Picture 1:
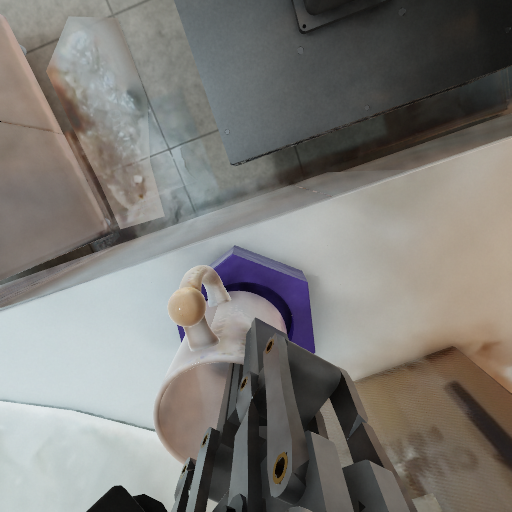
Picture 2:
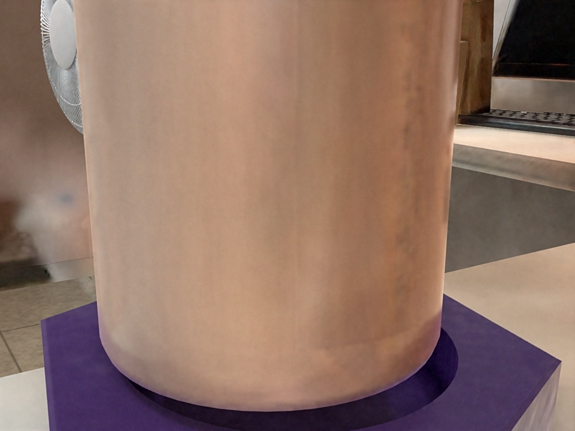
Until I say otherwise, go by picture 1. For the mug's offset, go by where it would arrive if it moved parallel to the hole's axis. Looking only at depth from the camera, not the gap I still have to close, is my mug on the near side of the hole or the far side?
It's on the far side.
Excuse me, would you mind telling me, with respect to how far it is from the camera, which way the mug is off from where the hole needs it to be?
Too far from the camera
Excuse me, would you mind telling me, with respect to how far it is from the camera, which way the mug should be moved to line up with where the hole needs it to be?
Nearer the camera
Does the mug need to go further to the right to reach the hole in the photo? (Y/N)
Y
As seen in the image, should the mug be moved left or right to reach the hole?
Right
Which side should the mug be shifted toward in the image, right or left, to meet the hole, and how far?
Right, 5.0 mm
